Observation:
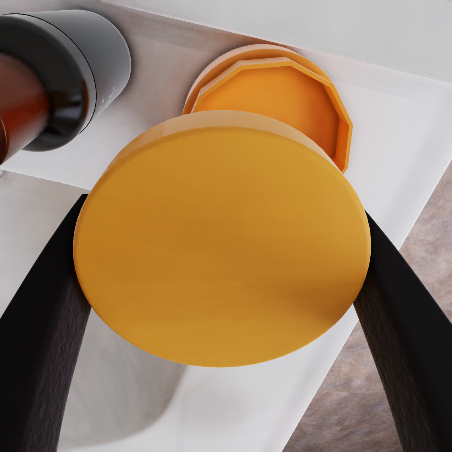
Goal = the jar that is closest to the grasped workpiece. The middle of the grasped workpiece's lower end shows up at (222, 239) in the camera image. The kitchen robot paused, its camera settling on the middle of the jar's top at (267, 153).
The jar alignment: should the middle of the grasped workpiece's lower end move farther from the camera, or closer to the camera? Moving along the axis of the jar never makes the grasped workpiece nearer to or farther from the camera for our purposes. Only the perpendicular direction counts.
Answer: Closer

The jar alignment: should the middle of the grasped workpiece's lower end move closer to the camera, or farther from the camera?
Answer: Closer

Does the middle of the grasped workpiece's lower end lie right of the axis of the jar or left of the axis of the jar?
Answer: Left

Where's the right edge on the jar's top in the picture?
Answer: (353, 135)

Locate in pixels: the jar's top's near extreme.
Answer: (252, 62)

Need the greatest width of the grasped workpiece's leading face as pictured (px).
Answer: 259

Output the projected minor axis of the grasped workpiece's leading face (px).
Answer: 218

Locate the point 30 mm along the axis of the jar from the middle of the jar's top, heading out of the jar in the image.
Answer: (280, 187)

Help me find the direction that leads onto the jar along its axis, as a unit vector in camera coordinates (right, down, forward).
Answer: [-0.04, -0.53, 0.85]

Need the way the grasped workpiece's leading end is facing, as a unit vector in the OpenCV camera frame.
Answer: [-0.03, -0.52, 0.85]

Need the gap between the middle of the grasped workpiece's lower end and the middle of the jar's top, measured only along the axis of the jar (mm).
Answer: 46.2

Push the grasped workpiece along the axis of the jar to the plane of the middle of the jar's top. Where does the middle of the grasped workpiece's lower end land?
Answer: (219, 174)

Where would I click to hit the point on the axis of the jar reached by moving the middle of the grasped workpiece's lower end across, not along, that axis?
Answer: (289, 212)

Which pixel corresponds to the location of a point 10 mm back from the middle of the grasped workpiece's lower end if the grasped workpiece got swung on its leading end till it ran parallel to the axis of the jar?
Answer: (223, 260)

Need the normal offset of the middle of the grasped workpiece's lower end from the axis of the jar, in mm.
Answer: 20.6
